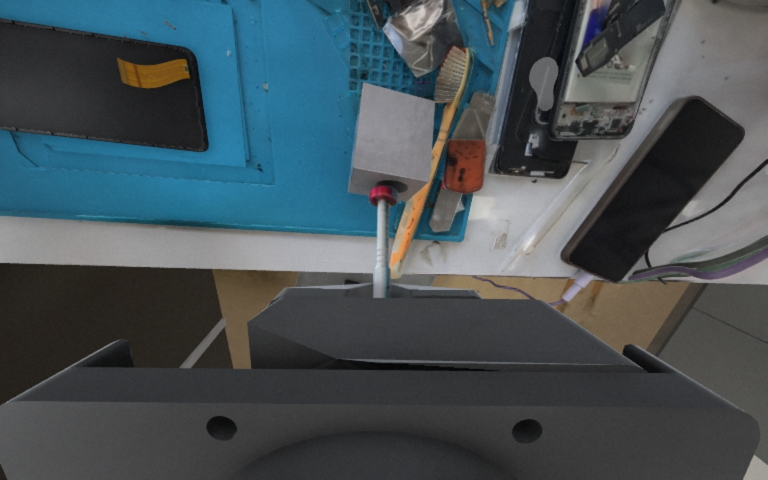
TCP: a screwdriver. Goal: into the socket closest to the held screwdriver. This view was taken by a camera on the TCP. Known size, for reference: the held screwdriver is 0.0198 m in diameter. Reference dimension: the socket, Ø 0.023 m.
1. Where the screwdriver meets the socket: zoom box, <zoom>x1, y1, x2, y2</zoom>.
<zoom>330, 150, 460, 280</zoom>
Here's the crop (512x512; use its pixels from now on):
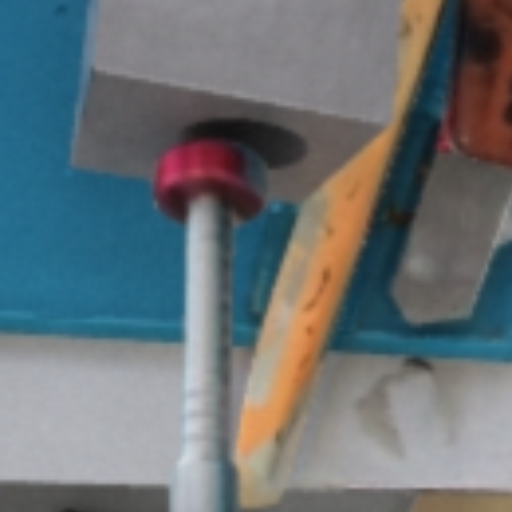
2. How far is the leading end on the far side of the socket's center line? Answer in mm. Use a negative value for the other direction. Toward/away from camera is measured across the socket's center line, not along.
1.7
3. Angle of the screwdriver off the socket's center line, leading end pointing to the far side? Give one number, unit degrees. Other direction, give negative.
12.5
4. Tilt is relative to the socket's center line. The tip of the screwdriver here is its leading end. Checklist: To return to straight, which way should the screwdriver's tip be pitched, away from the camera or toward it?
The tip should be pitched 12.5° toward the camera.
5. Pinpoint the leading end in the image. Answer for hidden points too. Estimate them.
(211, 168)
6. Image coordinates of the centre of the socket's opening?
(242, 146)
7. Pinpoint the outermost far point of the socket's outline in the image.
(239, 169)
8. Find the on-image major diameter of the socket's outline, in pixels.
135 px
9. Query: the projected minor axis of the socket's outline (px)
50 px
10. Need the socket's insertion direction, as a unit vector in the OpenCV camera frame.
[0.09, -0.99, 0.14]
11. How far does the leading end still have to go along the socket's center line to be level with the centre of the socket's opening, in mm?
3.9 mm
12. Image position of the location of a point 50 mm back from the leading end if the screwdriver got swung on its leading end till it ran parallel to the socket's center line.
(184, 456)
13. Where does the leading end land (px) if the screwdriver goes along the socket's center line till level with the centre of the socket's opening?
(213, 147)
